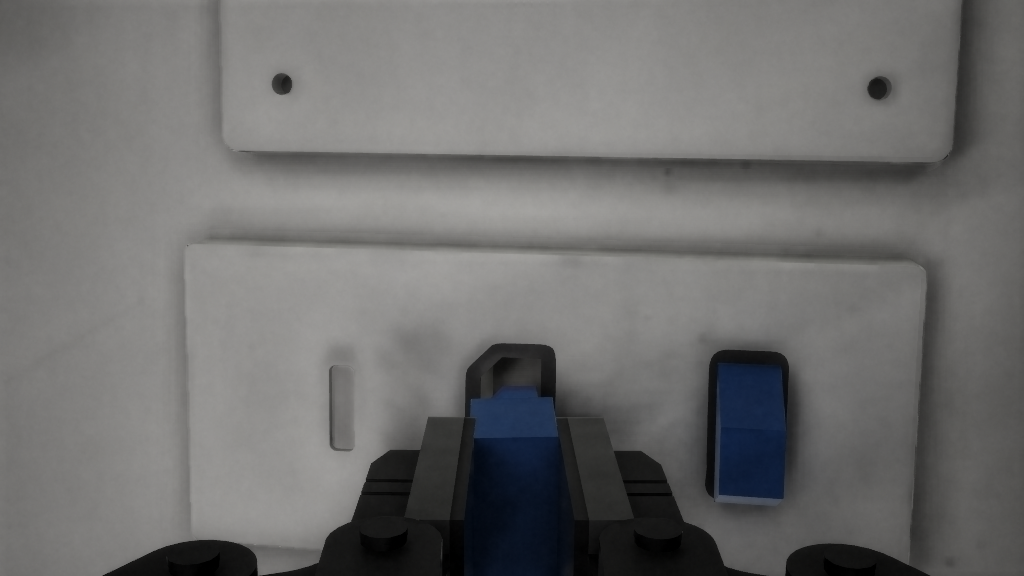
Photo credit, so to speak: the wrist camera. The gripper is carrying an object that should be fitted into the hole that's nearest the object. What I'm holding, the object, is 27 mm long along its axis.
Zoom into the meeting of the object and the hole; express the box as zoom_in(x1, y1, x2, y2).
zoom_in(330, 276, 630, 576)
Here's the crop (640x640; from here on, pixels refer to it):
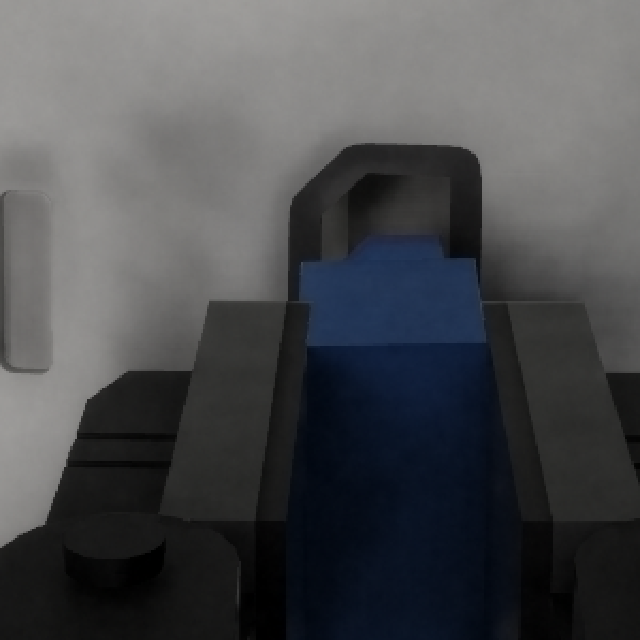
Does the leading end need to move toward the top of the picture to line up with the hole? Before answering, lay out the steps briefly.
Leading end at [388, 350], hole at [383, 296]
Gap along the axis ≈ 1.5 mm
Pushed straight in, it lands at [391, 344]
Its miss has a component of 47.6 px toward the bottom of the picture
Scale that way ≈ 13.13 px/mm
Offset = 47.6 / 13.13 = 3.6 mm
So: yes
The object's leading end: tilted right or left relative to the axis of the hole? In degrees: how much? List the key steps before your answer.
Leading end at [388, 350]
20 mm back along its center line: [392, 456]
If it were straight, that would be at [338, 431]
The difference has a component of 53.4 px right
At about 15.04 px/mm, that's 53.4 / 15.04 = 3.6 mm
Its tail end leans asin(3.6 / 20) = 10° that way, so its leading end points left
So: left, 10°
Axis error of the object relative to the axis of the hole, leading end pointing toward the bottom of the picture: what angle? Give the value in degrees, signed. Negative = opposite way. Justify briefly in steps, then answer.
Leading end at [388, 350]
20 mm back along its center line: [392, 456]
If it were straight, that would be at [338, 431]
The difference has a component of 24.4 px toward the bottom of the picture
At about 14.75 px/mm, that's 24.4 / 14.75 = 1.7 mm
Its tail end leans asin(1.7 / 20) = 5° that way, so its leading end points toward the top of the picture
So: -5
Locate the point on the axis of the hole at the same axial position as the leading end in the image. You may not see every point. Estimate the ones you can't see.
[380, 301]
